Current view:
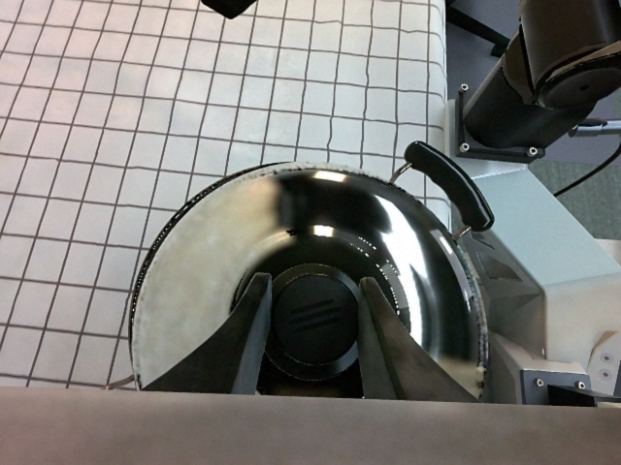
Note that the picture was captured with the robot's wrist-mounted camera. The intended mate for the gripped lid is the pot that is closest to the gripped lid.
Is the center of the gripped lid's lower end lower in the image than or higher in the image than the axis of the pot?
lower

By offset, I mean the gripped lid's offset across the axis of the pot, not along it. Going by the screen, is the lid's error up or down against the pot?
The error is down on the screen.

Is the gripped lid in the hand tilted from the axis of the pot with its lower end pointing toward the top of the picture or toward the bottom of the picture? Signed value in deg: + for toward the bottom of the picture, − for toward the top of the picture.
1

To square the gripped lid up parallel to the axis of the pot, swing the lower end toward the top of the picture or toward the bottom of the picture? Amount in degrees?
1° up
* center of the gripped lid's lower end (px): (311, 320)
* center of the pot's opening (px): (293, 309)
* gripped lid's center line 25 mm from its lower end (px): (312, 319)
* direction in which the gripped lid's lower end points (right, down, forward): [-0.02, 0.28, 0.96]

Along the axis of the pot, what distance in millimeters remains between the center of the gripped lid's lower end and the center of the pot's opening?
Can't tell exactly from nearly end-on: probably 13 to 38 mm. A side view would help.
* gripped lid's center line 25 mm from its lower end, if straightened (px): (311, 320)
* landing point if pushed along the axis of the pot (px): (310, 321)
